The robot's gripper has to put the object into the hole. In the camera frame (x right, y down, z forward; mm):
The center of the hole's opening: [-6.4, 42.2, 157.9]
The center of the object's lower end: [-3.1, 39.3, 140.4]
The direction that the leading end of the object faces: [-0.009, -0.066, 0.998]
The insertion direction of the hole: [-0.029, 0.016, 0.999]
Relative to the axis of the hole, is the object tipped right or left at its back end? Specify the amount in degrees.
Left, 1.2°
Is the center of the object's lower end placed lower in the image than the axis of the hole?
No
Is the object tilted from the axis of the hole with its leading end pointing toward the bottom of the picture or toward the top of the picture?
Up
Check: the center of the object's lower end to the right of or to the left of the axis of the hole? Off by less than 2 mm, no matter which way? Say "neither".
Right
